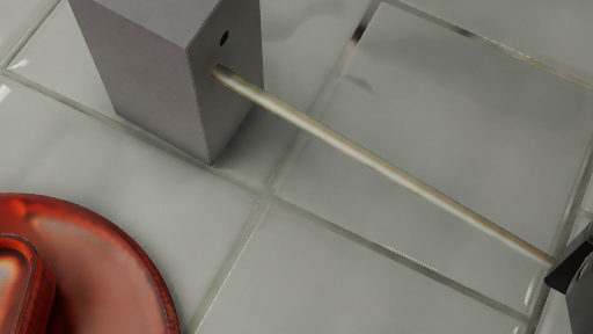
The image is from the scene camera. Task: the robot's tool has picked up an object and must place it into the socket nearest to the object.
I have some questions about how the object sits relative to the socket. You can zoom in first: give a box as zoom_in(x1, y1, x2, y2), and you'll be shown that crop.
zoom_in(160, 0, 300, 140)
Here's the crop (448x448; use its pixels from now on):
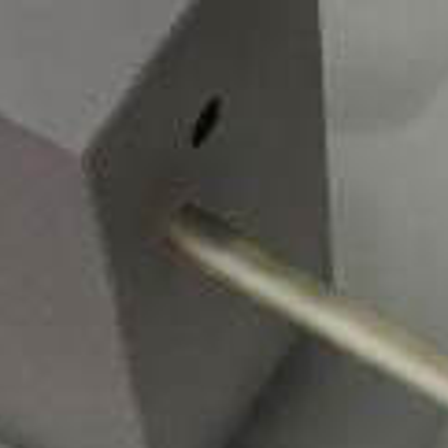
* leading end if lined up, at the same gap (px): (230, 136)
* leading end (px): (176, 224)
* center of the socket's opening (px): (205, 123)
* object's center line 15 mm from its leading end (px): (313, 303)
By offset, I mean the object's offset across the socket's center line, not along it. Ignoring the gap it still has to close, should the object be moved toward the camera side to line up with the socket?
No
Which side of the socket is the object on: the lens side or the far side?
the lens side
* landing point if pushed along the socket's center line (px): (151, 211)
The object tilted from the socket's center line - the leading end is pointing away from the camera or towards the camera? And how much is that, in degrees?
4° towards
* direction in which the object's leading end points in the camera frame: [-0.86, -0.50, 0.11]
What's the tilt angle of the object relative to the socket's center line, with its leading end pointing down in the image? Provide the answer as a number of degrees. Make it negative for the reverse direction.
-2
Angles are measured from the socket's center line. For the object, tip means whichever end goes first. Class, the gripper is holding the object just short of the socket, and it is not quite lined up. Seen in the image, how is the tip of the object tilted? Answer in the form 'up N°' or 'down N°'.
up 2°
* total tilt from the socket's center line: 4°
